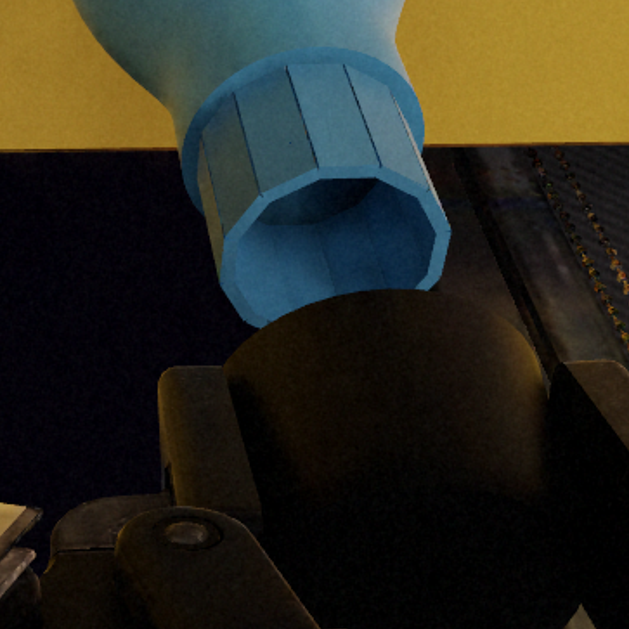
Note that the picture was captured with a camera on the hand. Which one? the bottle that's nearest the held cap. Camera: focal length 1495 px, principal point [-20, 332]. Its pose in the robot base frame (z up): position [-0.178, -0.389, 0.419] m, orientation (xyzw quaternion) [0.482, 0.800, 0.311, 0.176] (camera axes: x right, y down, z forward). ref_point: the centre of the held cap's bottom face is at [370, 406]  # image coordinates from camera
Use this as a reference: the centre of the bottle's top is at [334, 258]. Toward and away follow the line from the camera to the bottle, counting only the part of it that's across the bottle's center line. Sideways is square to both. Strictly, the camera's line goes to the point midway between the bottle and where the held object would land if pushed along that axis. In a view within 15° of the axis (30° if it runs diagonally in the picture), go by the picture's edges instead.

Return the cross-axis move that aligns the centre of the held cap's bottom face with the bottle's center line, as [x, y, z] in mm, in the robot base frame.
[5.9, 8.5, 0.0]

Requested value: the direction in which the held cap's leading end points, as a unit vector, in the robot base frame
[-0.07, 0.03, -1.00]

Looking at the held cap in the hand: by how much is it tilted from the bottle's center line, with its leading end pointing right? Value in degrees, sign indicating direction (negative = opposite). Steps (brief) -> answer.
Leading end at [370, 406]
20 mm back along its center line: [398, 545]
If it were straight, that would be at [411, 539]
The difference has a component of 14.3 px left
At about 9.73 px/mm, that's 14.3 / 9.73 = 1.5 mm
Its tail end leans asin(1.5 / 20) = 4° that way, so its leading end points right
Answer: 4

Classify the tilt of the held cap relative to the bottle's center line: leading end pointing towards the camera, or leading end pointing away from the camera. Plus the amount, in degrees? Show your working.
If it were straight, the held cap would be seen about 47° from end-on
It's seen about 48° from end-on
Its tail end leans 48 - 47 = 1° away from the camera, so its leading end points towards the camera
Answer: 1 deg towards

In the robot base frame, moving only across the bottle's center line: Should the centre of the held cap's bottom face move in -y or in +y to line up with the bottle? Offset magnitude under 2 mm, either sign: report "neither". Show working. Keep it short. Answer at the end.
Move right ≈ 1.0 mm, along [-0.76, 0.65, 0.00]
Move away from the camera ≈ 10.3 mm, along [0.65, 0.76, 0.00]
y: 1.0 × 0.65 + 10.3 × 0.76 = 8.5 mm
Answer: +y

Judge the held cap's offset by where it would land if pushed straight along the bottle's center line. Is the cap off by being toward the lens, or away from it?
Toward the lens, 10.3 mm.

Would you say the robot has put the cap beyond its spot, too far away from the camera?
No

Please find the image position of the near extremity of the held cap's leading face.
[335, 294]

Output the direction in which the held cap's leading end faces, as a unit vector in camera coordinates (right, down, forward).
[0.04, -0.70, 0.71]

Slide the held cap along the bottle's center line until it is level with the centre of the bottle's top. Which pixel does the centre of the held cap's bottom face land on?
[310, 205]
